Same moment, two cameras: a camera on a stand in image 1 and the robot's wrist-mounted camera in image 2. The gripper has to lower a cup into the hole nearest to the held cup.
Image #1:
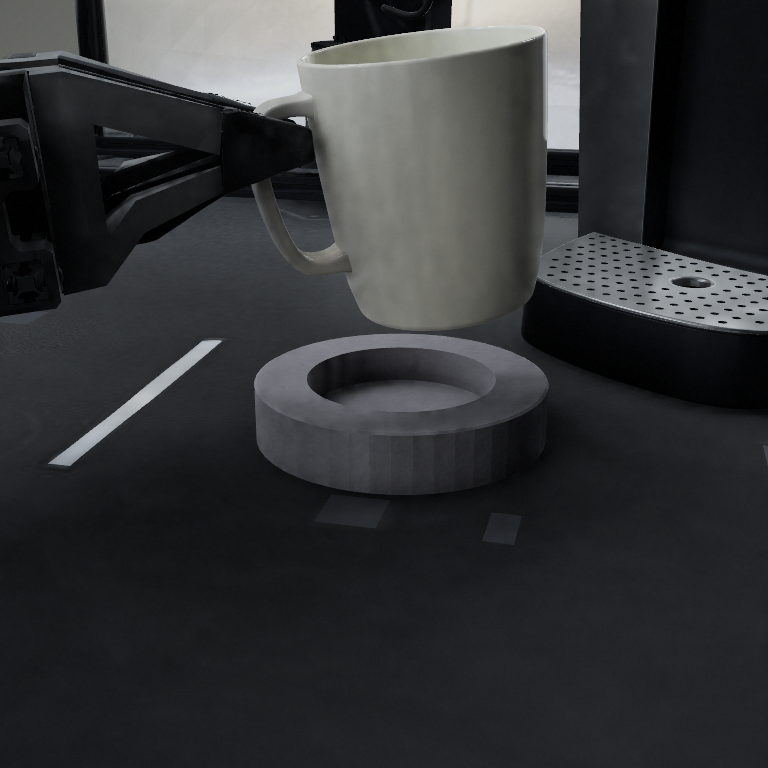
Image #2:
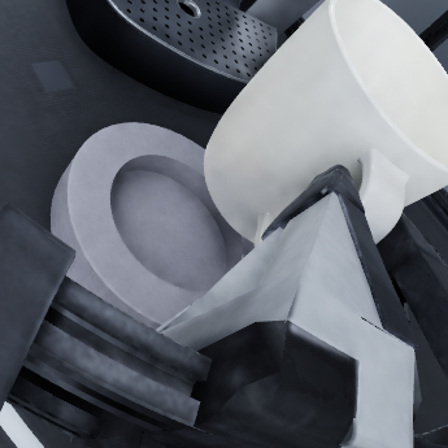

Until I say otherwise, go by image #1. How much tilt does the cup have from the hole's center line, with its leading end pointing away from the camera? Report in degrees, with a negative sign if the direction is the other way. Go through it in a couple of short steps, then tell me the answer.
If it were straight, the cup would be seen about 74° from end-on
It's seen about 71° from end-on
Its rear end leans 74 - 71 = 3° toward the camera, so its leading end points away from the camera
Answer: +3
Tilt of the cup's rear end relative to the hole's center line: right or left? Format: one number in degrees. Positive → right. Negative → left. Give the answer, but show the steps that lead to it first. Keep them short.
Leading end at (446, 302)
50 mm back along its center line: (432, 159)
If it were straight, that would be at (449, 156)
The difference has a component of 17.6 px left
At about 3.02 px/mm, that's 17.6 / 3.02 = 5.8 mm
Its rear end leans asin(5.8 / 50) = 7° that way, so its leading end points right
Answer: -7
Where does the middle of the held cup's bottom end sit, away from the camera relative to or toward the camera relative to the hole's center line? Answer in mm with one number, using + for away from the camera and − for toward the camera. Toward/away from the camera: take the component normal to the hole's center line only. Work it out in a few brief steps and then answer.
Image #1: leading end at (446, 302), hole at (401, 377)
Image #2: leading end at (259, 187), hole at (180, 219)
Let g be the gap along the axis, d the offset away from image #1's camera, and s the offset to the right in image #1
s ≈ 15.9 mm
In image #1 it looks 26.2 mm out along the axis: 0.94 g + 0.34 d - 0.01 s = 26.2
In image #2 it looks 13.8 mm across the axis (down is positive): -1.0 d - 0.01 s = 13.8
Solving: g = 33.1 mm, d = -14.0 mm
Answer: -14.0
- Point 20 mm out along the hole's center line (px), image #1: (401, 325)
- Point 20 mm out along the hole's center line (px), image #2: (204, 196)
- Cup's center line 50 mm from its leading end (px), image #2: (338, 129)
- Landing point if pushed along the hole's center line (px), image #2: (217, 224)
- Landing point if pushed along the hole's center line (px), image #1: (444, 391)
